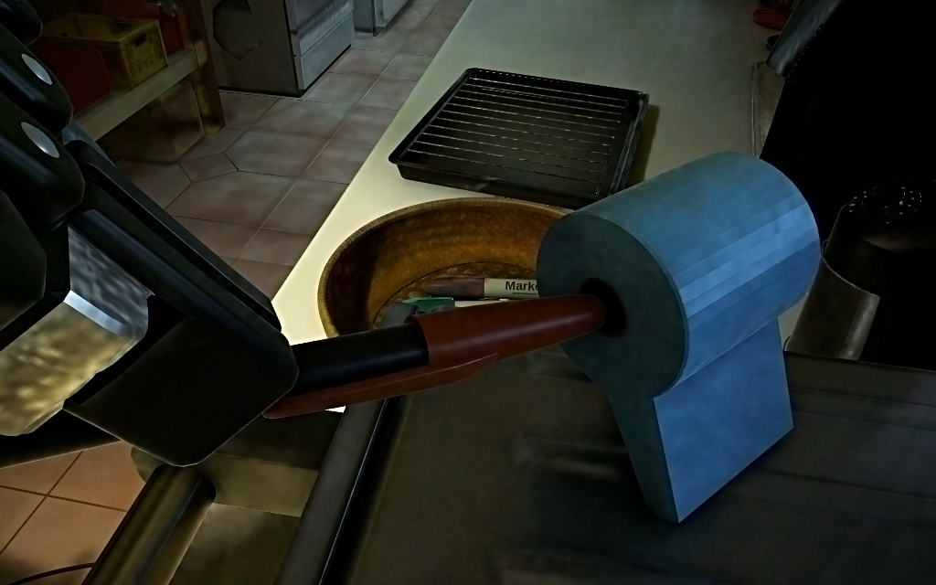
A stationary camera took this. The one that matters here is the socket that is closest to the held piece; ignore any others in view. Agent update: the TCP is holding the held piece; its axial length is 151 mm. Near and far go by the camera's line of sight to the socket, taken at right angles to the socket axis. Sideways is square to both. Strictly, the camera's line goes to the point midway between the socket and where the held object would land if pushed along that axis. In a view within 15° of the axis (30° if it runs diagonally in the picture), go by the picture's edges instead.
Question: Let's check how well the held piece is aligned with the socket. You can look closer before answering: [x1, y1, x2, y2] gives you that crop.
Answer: [380, 190, 720, 530]
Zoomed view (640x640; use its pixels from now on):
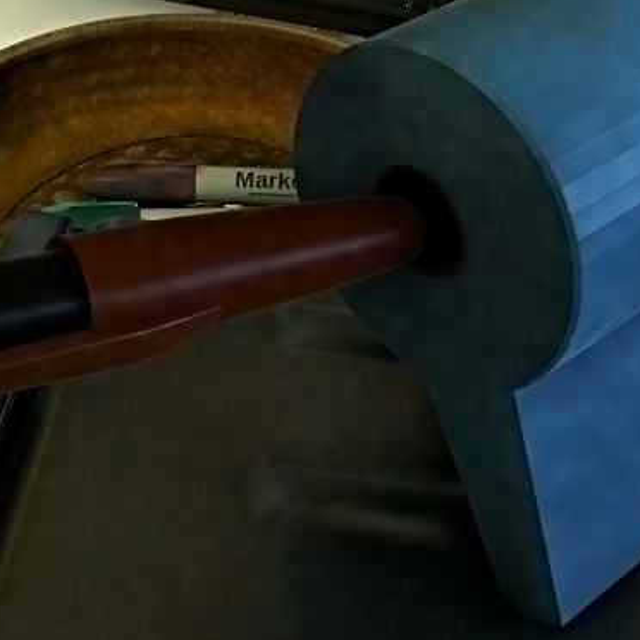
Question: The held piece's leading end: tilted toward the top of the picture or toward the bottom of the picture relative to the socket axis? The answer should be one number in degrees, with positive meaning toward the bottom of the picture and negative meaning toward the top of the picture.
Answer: 14
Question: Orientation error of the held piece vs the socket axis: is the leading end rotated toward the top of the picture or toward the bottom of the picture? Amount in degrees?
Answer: 14 degrees down
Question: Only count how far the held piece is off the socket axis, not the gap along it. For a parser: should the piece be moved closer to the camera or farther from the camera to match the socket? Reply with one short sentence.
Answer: It should be moved farther from the camera.
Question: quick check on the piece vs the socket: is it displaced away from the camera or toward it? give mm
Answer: toward the camera, 2 mm
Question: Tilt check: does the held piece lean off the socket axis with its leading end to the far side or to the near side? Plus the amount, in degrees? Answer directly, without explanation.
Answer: 1 degree to the near side
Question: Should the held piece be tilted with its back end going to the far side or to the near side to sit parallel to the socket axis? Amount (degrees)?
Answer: 1 degree to the near side
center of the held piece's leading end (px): x=405, y=227
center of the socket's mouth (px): x=418, y=223
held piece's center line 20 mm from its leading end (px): x=233, y=263
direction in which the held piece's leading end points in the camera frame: [0.89, -0.15, 0.44]
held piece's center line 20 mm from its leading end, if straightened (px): x=254, y=310
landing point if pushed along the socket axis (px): x=427, y=216
